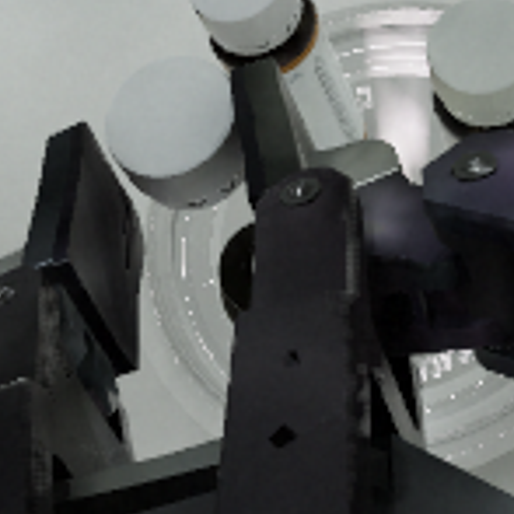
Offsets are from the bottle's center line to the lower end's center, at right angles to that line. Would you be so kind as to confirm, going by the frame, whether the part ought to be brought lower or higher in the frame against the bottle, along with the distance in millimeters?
Lower, 9 mm
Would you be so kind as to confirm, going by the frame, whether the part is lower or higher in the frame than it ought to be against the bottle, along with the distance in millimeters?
Higher, 9 mm
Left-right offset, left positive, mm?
3 mm
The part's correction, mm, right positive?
3 mm
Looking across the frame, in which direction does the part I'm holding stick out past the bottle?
To the left.
